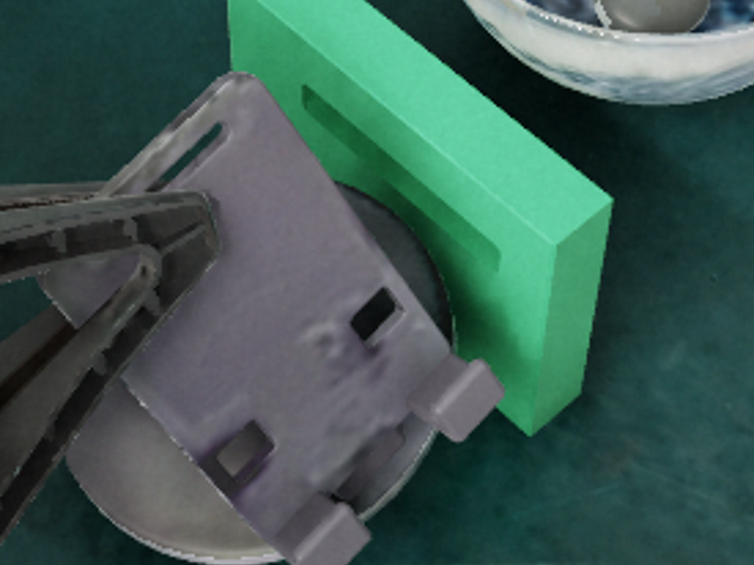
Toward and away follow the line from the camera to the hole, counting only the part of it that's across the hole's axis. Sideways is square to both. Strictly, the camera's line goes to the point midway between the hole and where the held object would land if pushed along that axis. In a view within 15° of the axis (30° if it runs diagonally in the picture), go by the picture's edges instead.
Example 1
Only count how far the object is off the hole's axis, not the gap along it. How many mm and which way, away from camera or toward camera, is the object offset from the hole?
5.9 mm away from the camera.
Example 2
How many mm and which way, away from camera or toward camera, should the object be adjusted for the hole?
5.9 mm toward the camera.
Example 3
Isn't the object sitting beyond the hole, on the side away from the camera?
Yes
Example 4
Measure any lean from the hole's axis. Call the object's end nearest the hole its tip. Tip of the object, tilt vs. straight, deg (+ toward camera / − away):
12.1°
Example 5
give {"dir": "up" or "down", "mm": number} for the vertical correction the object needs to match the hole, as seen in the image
{"dir": "up", "mm": 6.7}
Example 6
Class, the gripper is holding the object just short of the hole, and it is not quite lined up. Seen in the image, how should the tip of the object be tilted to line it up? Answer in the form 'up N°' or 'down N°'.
down 7.9°
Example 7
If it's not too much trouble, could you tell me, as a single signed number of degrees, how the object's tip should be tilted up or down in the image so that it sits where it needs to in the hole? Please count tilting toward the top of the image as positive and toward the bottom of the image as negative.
-7.9°
